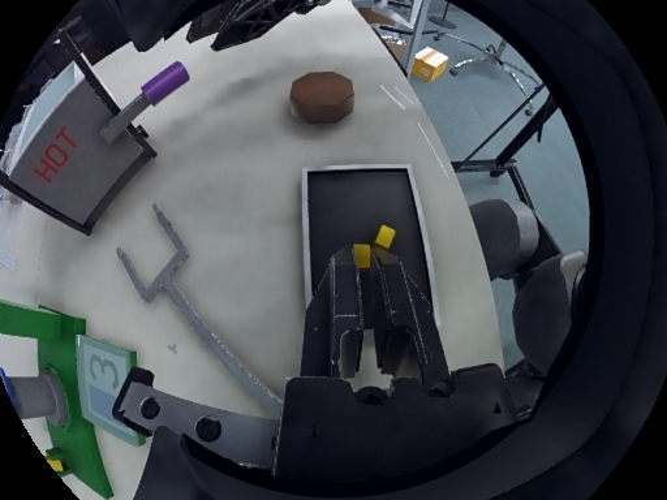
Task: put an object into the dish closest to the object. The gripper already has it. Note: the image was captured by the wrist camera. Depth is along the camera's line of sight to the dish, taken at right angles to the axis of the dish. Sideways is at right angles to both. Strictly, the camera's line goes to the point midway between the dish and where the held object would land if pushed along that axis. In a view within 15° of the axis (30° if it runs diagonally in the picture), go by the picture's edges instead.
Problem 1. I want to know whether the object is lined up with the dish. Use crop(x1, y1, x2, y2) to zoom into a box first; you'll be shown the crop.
crop(200, 90, 540, 430)
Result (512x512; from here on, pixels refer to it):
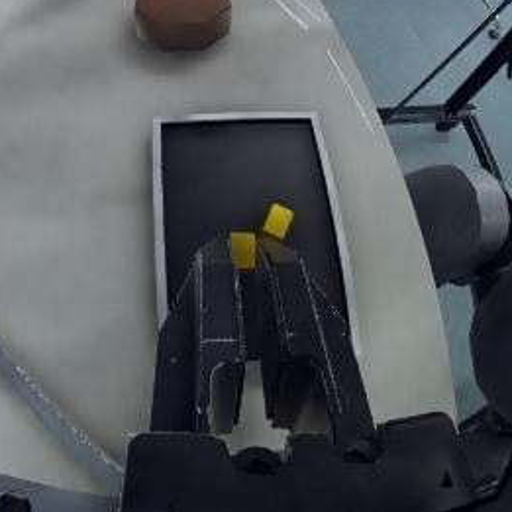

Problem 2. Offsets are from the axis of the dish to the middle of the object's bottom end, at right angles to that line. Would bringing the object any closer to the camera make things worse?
Yes

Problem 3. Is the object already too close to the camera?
Yes

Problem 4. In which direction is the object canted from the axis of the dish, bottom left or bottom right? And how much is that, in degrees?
0°
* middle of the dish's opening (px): (252, 226)
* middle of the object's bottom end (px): (240, 255)
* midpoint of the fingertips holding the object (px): (241, 243)
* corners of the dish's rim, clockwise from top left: (159, 122), (311, 117), (353, 348), (169, 368)
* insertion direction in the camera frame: [-0.01, 0.29, 0.96]
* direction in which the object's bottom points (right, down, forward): [0.04, 0.20, 0.98]
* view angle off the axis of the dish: 21°
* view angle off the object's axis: 10°
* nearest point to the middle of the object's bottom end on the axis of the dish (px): (254, 220)
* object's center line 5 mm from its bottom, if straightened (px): (242, 251)
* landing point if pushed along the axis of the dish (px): (238, 260)
